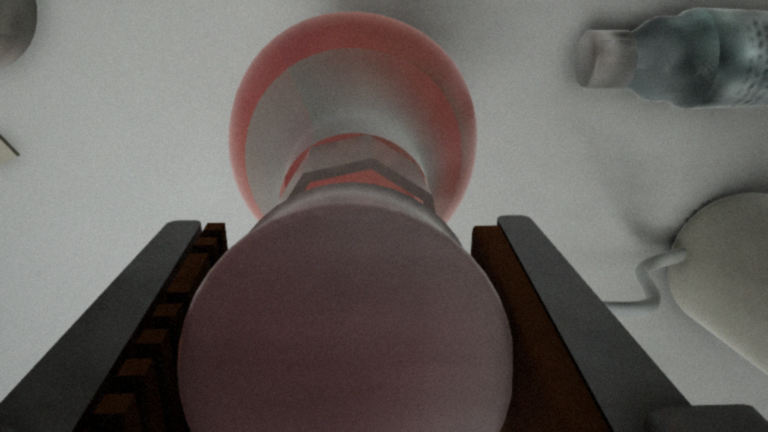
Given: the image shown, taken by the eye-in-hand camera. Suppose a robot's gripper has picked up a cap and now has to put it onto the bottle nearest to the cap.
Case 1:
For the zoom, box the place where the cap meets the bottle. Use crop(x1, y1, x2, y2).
crop(110, 0, 530, 420)
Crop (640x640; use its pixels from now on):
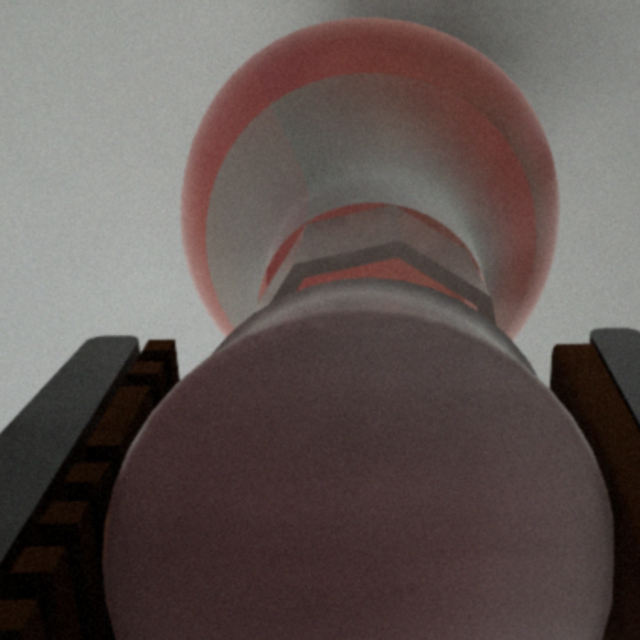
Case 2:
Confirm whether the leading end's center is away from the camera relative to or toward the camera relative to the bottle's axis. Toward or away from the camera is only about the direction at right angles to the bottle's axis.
Away
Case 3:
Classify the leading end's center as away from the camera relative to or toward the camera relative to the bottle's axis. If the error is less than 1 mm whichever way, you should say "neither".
Away
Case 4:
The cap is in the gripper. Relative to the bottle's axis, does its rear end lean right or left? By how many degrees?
Left, 1°
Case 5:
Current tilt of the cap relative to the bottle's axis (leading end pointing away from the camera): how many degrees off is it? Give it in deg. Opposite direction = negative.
12
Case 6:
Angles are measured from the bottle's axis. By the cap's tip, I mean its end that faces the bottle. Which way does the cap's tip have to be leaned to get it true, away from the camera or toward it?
Toward
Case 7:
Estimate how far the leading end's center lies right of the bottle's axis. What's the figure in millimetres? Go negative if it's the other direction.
-0.9
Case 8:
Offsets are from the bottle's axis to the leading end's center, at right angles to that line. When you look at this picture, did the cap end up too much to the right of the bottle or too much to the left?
left
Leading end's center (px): (368, 472)
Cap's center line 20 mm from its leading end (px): (362, 555)
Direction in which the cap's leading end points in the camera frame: [-0.04, -0.09, 1.00]
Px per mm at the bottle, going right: 11.1
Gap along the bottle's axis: 9.8 mm
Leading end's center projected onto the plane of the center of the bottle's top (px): (367, 424)
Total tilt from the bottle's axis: 12°
